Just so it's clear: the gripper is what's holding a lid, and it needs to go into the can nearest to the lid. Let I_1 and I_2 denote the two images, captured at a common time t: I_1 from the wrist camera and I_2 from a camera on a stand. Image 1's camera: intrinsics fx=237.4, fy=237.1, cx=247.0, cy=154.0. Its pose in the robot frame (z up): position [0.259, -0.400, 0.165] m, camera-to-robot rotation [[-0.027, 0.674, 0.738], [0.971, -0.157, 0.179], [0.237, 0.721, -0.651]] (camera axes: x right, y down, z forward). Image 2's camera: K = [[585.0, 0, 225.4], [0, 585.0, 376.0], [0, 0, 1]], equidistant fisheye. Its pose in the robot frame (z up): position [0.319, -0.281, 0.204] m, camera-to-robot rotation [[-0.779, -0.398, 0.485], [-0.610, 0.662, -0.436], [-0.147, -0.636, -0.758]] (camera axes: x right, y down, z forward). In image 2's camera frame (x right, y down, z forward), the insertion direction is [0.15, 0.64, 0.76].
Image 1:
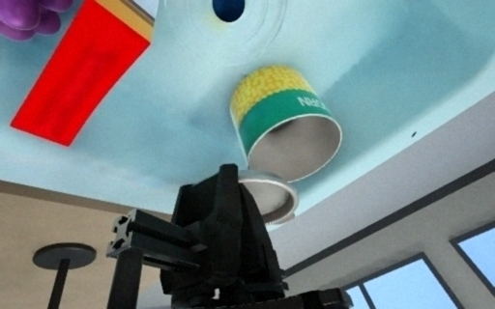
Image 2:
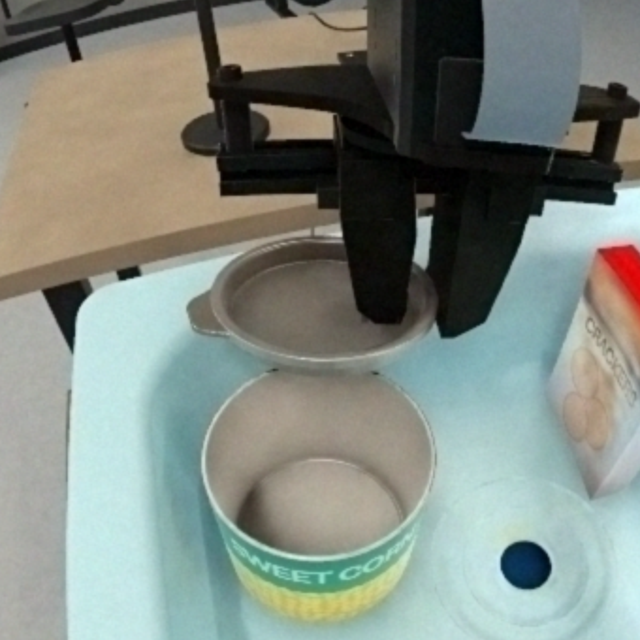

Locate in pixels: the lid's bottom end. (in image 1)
(245, 195)

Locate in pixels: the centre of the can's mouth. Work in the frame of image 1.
(295, 154)

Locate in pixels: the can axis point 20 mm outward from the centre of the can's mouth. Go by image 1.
(308, 180)

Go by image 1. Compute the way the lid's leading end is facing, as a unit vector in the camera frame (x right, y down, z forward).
[-0.07, -0.77, 0.63]

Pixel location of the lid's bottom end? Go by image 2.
(323, 314)

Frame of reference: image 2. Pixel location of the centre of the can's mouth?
(318, 449)

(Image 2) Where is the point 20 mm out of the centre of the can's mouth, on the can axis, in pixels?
(316, 401)

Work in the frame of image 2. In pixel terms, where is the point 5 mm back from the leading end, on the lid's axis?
(324, 299)

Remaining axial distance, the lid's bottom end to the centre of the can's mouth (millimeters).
10 mm

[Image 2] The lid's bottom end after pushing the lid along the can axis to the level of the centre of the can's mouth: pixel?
(324, 339)

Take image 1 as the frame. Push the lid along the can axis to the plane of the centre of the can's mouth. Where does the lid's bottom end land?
(241, 182)

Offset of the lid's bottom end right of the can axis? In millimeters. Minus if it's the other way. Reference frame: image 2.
3

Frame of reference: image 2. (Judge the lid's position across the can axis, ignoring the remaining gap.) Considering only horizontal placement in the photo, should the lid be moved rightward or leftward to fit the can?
It should be moved leftward.

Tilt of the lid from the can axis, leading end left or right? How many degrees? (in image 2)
Left, 3°

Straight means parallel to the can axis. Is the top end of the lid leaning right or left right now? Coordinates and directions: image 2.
Right

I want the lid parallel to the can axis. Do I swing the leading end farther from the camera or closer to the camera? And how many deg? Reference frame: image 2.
Farther, 9°

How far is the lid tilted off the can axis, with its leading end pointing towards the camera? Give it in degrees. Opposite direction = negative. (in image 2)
9

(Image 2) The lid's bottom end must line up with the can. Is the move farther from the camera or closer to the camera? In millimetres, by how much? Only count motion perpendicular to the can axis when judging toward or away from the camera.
Closer, 38 mm

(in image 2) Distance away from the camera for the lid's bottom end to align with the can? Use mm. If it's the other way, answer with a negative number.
-38
